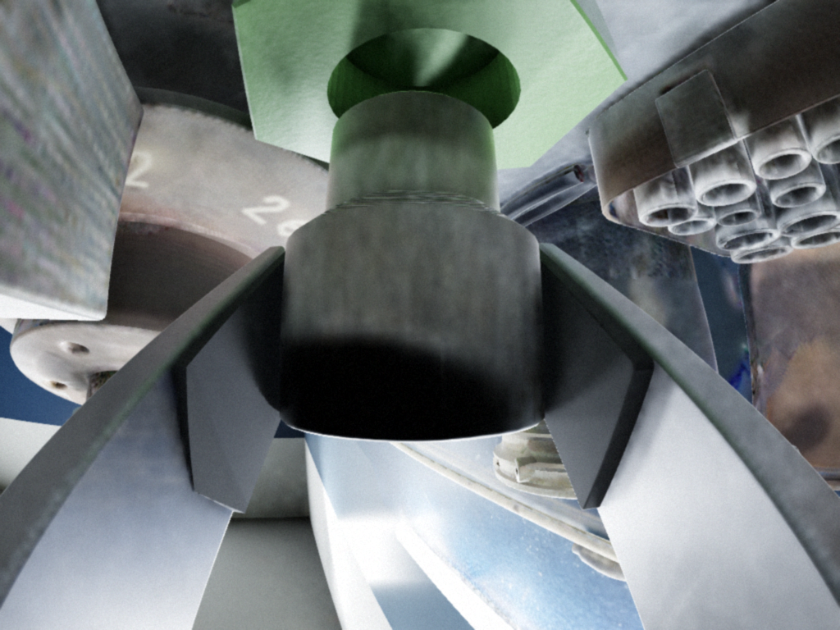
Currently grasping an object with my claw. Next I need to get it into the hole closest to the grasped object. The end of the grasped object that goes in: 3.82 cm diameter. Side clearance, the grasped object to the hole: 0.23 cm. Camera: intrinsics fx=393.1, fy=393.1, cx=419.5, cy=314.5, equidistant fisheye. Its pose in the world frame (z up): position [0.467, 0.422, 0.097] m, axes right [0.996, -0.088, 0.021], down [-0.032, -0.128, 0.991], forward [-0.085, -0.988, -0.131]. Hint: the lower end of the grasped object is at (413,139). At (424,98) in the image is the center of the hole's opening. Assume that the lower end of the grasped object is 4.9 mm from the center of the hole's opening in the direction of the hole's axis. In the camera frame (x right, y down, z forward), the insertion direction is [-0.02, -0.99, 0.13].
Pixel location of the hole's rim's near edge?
(424,28)
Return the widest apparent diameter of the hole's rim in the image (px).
193
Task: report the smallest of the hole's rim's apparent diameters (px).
118
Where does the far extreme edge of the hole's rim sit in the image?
(424,146)
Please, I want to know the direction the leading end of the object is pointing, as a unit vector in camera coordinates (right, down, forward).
[0.00, -0.99, 0.14]
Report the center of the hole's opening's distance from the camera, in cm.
9.2 cm
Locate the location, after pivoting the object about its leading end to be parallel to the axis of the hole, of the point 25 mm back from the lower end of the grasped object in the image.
(414,235)
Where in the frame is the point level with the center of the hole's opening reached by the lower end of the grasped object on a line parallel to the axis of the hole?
(412,122)
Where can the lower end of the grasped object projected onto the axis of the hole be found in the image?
(424,115)
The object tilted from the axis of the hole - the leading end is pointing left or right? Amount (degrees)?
1° right
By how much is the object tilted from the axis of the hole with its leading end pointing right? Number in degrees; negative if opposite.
1
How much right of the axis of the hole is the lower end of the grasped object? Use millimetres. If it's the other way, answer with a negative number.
-2.8
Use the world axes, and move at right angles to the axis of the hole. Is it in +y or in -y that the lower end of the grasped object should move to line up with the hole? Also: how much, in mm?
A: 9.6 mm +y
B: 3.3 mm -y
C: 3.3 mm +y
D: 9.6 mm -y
A
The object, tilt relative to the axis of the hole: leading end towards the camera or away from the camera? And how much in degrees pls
0°
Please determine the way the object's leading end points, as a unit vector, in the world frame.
[0.02, -0.01, -1.00]
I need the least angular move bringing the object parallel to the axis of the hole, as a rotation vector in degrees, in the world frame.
[1, 1, 0]
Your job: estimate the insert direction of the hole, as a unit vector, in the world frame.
[0.00, 0.00, -1.00]
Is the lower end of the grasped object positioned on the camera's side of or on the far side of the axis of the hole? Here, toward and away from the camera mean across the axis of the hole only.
Far side
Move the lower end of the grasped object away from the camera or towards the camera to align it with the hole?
Towards
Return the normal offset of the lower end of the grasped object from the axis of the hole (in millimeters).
10.2
